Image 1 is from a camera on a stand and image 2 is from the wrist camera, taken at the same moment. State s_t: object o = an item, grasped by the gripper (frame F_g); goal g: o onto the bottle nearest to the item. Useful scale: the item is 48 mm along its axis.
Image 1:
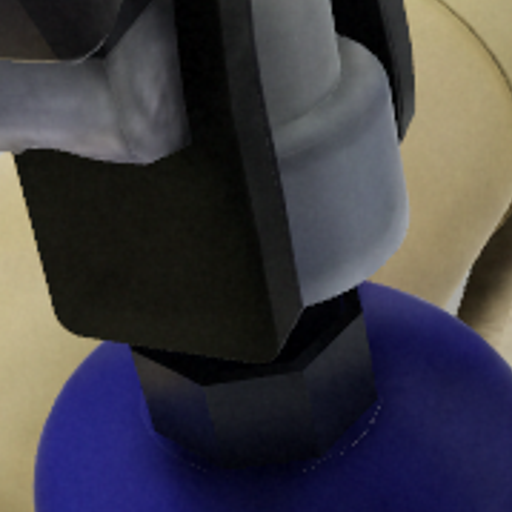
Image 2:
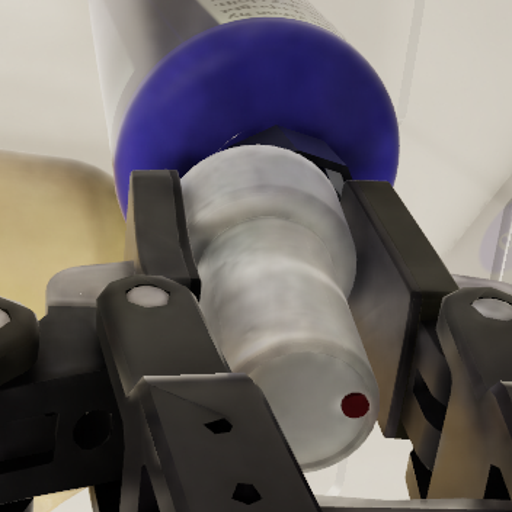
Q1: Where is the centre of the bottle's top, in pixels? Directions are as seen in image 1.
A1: [237, 299]
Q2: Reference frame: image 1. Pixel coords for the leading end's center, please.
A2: [256, 229]
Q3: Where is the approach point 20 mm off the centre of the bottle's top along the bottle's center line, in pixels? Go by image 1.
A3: [199, 137]
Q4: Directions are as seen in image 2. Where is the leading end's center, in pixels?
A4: [250, 226]
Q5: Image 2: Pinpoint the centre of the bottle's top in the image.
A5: [295, 217]
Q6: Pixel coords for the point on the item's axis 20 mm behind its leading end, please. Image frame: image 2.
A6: [273, 290]
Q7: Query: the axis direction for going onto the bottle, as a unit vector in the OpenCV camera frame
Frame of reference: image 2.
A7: [-0.11, -0.35, 0.93]
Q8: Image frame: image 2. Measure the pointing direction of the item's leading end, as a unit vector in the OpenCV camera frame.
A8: [-0.01, -0.39, 0.92]
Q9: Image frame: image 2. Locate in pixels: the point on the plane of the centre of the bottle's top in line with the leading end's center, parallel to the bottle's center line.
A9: [247, 221]
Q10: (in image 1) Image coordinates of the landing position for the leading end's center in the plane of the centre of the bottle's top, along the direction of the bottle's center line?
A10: [260, 244]
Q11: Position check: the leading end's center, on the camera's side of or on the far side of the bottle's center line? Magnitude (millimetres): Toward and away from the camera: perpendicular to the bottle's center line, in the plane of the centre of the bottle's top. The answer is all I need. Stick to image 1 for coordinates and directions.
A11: 7.1 mm to the far side
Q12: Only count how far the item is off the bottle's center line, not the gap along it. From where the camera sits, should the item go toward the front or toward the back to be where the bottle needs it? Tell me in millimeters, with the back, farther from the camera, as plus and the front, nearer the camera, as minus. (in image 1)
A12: -7.1 mm
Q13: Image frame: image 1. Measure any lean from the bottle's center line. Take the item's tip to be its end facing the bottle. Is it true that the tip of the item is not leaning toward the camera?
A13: No
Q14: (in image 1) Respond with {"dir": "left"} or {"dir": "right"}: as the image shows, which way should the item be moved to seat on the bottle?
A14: {"dir": "left"}
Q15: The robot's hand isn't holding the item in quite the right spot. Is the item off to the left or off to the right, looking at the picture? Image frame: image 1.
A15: It's off to the right.
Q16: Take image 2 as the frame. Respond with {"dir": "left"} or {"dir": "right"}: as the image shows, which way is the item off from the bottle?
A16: {"dir": "left"}
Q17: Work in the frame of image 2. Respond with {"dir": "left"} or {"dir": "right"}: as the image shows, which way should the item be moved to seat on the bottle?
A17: {"dir": "right"}
